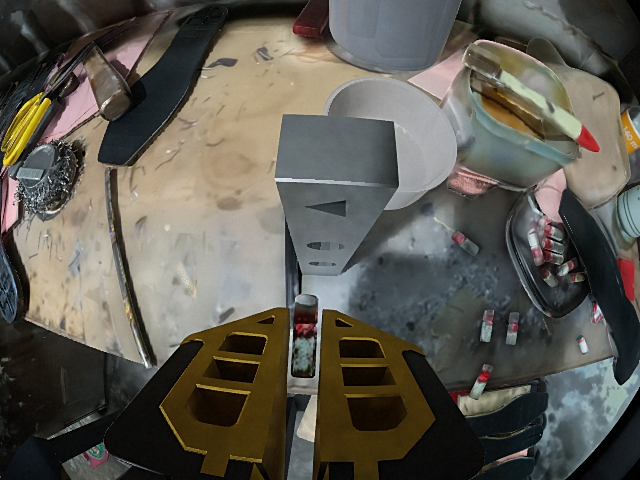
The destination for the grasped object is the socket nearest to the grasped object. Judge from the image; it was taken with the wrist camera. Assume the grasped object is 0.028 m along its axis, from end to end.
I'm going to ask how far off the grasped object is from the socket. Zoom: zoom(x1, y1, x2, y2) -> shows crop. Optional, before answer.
zoom(230, 210, 420, 400)
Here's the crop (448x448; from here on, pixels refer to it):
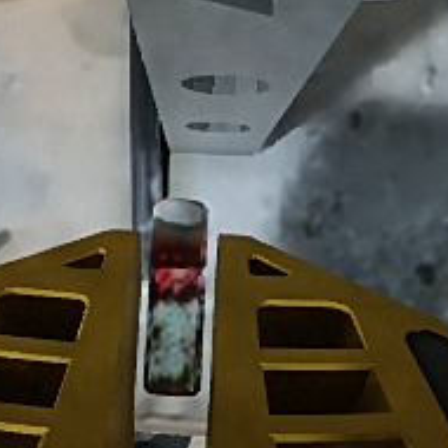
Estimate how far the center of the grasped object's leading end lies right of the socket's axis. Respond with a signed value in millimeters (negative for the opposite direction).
-5.9
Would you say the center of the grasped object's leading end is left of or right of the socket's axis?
Left
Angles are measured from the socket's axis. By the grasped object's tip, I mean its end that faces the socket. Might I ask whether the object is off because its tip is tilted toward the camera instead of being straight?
No
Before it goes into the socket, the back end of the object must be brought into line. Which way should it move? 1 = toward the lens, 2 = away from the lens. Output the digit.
2
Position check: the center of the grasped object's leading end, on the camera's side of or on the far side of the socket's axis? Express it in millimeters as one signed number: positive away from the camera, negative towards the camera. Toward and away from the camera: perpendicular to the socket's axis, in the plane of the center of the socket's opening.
-2.3
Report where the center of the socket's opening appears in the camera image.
[226, 85]
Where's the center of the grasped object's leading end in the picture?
[181, 203]
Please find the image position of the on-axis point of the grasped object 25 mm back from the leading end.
[172, 372]
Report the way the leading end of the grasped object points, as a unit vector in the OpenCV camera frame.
[0.04, -0.91, 0.41]
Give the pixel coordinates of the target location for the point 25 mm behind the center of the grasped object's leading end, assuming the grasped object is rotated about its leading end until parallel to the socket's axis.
[173, 368]
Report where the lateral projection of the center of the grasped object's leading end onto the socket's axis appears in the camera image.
[221, 206]
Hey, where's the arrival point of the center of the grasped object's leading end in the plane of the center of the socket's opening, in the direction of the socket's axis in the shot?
[188, 80]
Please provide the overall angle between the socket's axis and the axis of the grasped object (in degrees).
10°
